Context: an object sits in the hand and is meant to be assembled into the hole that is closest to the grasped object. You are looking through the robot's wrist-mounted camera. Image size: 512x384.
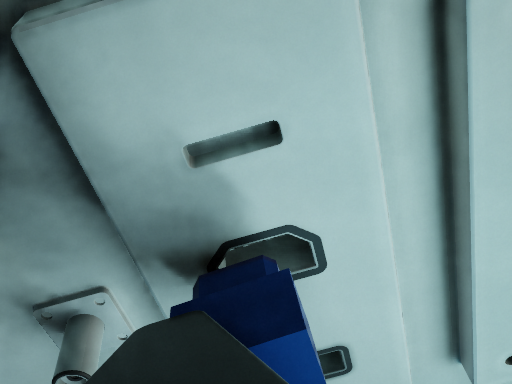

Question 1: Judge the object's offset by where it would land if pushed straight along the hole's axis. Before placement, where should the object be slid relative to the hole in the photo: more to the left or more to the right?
It should be slid more to the right.

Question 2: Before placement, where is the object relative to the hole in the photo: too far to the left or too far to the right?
It's too far to the left.

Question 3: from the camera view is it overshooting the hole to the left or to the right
to the left

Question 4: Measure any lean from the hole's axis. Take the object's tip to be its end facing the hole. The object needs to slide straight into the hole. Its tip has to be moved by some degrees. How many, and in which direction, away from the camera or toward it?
11 degrees, toward the camera.

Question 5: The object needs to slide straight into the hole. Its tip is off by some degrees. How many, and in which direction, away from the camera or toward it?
11 degrees, away from the camera.
